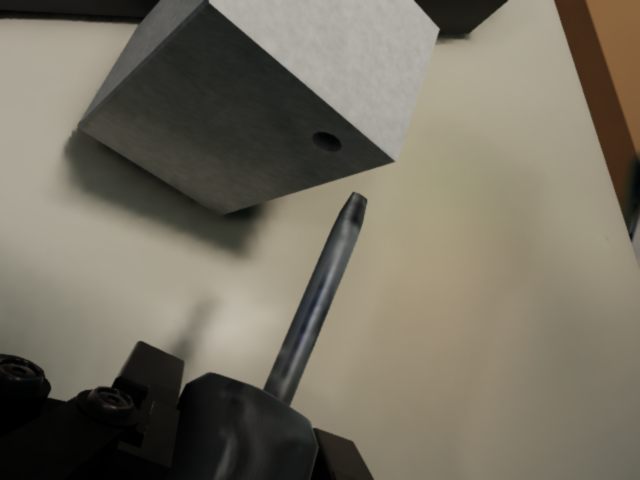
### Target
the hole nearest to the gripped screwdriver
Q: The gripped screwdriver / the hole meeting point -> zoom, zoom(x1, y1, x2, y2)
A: zoom(250, 40, 590, 380)
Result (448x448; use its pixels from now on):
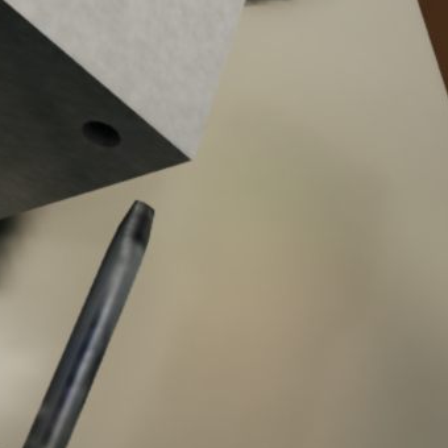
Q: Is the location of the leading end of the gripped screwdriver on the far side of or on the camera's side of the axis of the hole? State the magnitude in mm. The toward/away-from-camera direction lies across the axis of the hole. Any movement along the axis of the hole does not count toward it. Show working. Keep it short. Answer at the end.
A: Leading end at (145, 206), hole at (101, 134)
Gap along the axis ≈ 11.2 mm
Pushed straight in, it lands at (166, 142)
Its miss has a component of 14.6 px towards the camera
Scale that way ≈ 3.63 px/mm
Offset = 14.6 / 3.63 = 4.0 mm
So: 4.0 mm to the camera's side
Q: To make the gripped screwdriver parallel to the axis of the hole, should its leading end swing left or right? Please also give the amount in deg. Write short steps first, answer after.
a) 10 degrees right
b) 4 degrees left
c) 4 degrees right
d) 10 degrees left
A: Leading end at (145, 206)
30 mm back along its center line: (62, 399)
If it were straight, that would be at (77, 405)
The difference has a component of 15.8 px left
At about 7.89 px/mm, that's 15.8 / 7.89 = 2.0 mm
Its back end leans asin(2.0 / 30) = 4° that way, so its leading end points right
So: b
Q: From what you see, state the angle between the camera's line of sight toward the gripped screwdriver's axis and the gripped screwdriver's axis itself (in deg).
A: 62
